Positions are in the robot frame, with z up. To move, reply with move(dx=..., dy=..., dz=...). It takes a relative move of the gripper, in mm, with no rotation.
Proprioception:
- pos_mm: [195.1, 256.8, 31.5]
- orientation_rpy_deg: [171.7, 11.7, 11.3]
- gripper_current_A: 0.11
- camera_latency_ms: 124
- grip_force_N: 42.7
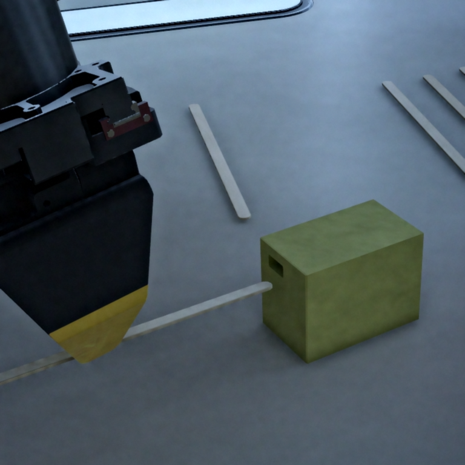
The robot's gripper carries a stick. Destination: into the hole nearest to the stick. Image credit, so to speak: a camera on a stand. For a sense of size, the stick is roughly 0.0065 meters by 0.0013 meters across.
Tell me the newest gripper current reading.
0.11 A
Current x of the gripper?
195.1
